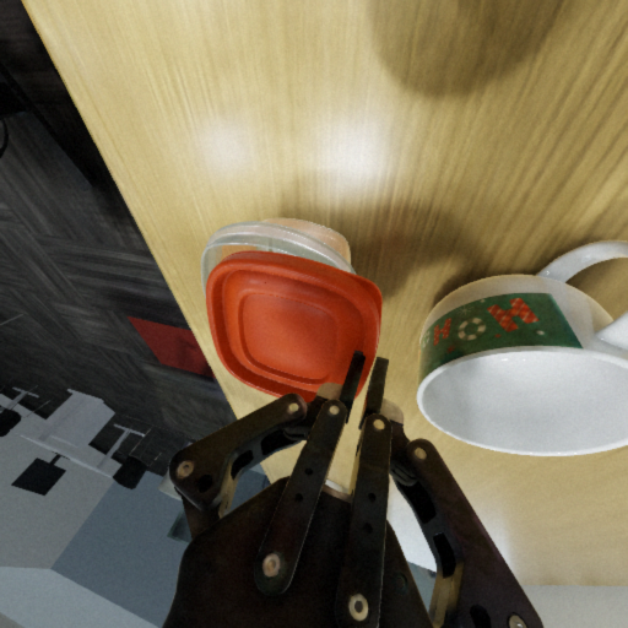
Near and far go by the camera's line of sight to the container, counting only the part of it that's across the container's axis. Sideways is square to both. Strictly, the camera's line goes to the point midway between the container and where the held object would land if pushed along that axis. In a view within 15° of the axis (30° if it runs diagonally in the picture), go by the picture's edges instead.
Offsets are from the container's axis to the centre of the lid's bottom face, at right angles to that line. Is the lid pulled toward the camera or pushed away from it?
pulled
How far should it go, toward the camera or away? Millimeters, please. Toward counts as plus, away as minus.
-8.5 mm
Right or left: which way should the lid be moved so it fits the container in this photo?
left
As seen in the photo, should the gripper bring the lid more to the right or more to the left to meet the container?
It should bring it more to the left.
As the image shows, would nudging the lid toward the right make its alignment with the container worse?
Yes
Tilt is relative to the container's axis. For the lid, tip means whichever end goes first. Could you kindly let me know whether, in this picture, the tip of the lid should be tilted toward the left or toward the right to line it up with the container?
The tip should be tilted toward the left.
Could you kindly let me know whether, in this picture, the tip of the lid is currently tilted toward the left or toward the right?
The tip is tilted toward the right.
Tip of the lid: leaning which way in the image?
Right
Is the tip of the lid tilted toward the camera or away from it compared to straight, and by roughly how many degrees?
Away from the camera, 8°
